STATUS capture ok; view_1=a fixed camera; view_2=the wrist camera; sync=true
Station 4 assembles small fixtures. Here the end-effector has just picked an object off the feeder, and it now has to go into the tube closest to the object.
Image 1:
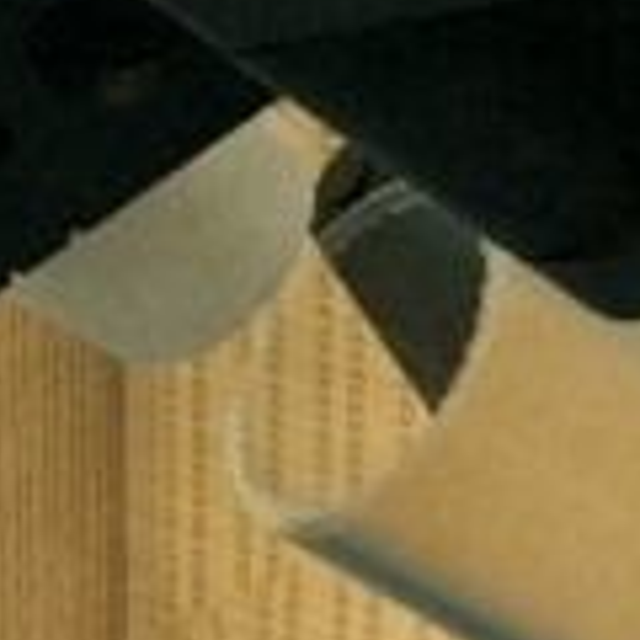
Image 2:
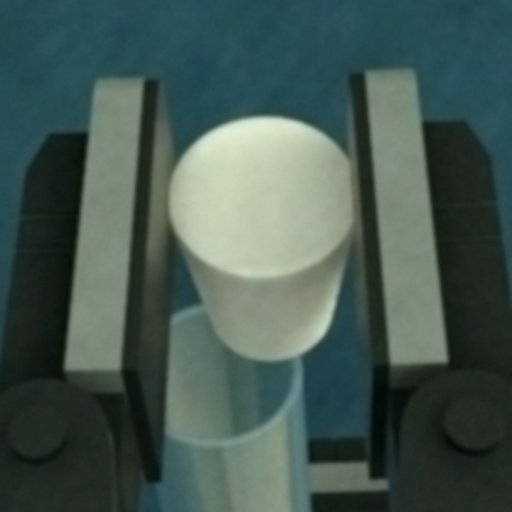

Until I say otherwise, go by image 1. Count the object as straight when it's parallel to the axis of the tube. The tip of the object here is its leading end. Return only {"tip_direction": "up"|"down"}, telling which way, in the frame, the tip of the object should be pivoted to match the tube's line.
{"tip_direction": "up"}

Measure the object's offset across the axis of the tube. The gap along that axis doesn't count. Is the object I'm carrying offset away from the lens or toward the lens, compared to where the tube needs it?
It's offset away from the lens.

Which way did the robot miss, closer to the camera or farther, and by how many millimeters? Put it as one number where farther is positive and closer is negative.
+9 mm

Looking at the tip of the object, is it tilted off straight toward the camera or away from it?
Away

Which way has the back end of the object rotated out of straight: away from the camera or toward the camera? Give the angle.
Toward the camera, 4°
